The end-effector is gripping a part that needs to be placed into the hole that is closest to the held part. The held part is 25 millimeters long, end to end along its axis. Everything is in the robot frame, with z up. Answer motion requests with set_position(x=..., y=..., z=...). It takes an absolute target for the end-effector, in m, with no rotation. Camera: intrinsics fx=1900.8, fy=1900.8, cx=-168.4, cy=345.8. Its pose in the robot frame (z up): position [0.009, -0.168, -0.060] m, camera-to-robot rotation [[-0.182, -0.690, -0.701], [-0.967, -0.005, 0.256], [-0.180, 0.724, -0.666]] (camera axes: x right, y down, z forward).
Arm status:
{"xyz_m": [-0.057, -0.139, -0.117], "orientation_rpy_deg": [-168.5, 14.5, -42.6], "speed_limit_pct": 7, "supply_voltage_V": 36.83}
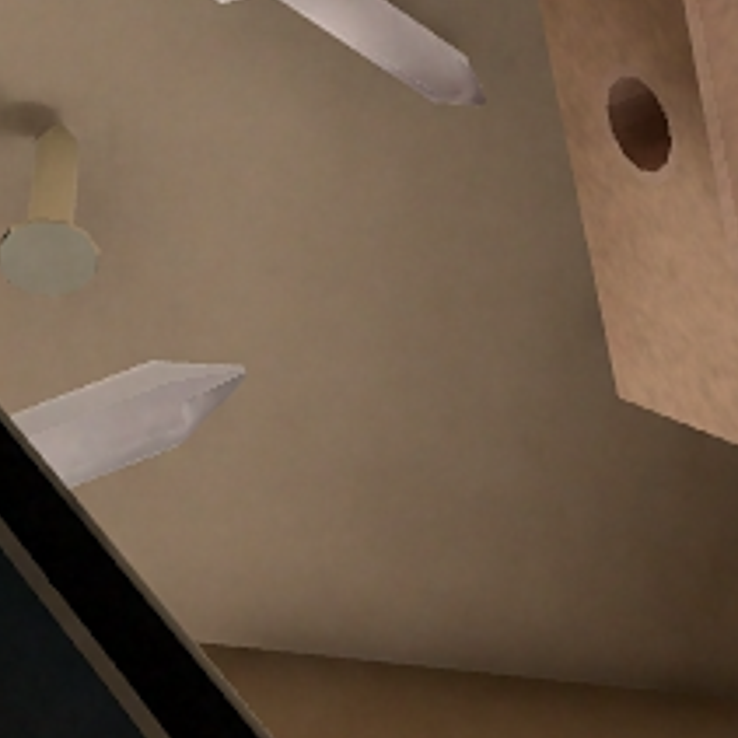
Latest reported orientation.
[-168.5, 14.5, -42.6]
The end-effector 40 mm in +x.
set_position(x=-0.017, y=-0.139, z=-0.117)
